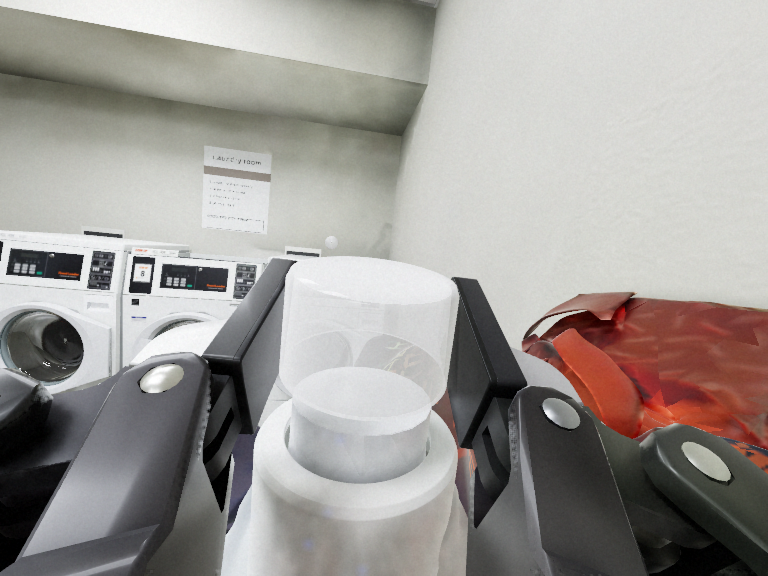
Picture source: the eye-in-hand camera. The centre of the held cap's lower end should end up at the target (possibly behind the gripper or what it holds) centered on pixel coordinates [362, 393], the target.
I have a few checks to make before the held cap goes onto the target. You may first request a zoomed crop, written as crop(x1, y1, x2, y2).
crop(220, 190, 480, 450)
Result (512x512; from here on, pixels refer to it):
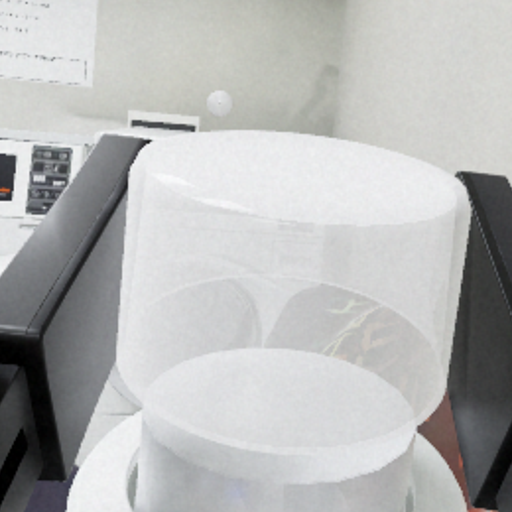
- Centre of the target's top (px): (281, 400)
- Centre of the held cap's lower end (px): (286, 342)
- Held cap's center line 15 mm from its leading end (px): (297, 244)
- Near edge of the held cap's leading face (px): (274, 454)
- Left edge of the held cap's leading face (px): (123, 325)
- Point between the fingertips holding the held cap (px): (298, 206)
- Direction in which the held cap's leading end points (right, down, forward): [-0.12, 0.96, 0.26]
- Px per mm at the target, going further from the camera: 3.2
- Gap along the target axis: 10.4 mm
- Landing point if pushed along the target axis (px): (279, 410)
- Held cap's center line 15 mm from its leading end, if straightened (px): (296, 239)

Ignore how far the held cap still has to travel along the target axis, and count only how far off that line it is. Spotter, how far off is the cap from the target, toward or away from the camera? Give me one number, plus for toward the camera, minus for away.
+3.1 mm

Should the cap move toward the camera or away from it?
away

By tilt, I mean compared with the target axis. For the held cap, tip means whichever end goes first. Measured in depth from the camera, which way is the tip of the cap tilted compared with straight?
Away from the camera

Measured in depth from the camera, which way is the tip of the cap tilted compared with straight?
Away from the camera

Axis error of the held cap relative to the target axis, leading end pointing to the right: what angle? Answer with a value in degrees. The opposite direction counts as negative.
-1

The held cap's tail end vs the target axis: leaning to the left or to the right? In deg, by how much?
Right, 1 deg
